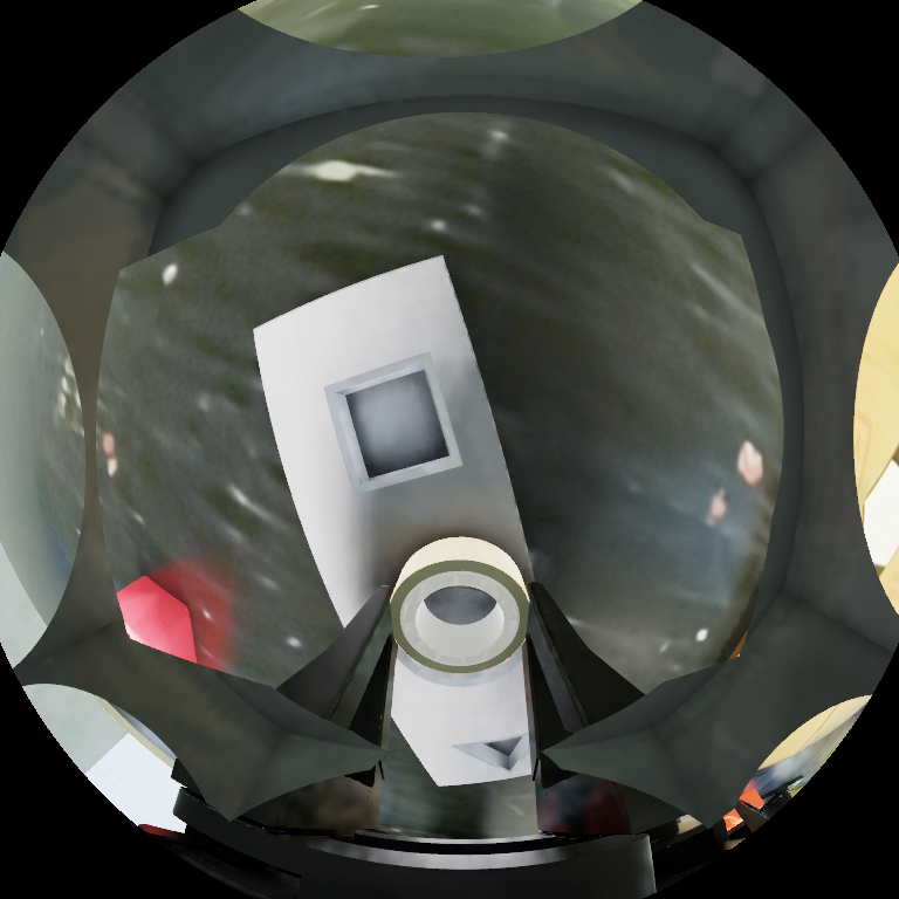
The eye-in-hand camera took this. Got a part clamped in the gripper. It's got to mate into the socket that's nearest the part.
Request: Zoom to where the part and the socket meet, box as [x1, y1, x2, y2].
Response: [300, 400, 660, 760]
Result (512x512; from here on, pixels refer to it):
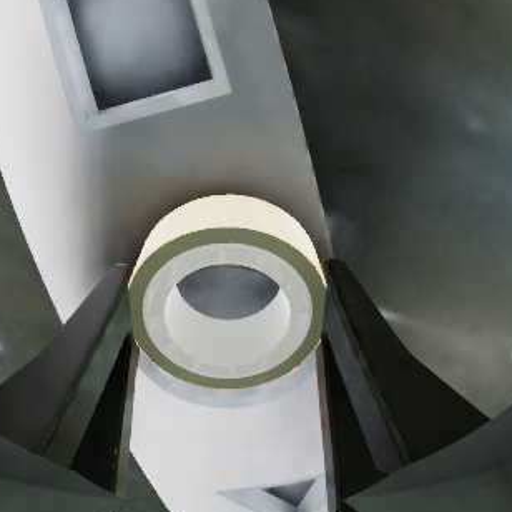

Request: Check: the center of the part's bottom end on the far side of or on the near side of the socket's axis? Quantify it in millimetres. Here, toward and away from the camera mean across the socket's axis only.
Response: Near side, 19.6 mm

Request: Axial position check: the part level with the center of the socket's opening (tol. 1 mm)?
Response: Yes
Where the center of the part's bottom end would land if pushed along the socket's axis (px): (228, 274)
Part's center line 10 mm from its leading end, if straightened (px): (227, 298)
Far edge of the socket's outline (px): (221, 398)
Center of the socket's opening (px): (225, 339)
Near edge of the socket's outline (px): (230, 267)
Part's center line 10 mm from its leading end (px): (227, 298)
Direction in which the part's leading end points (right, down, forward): [0.04, -0.09, 1.00]
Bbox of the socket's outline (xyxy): [142, 267, 310, 398]
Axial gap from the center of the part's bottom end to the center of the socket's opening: 1.0 mm
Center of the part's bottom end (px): (228, 276)
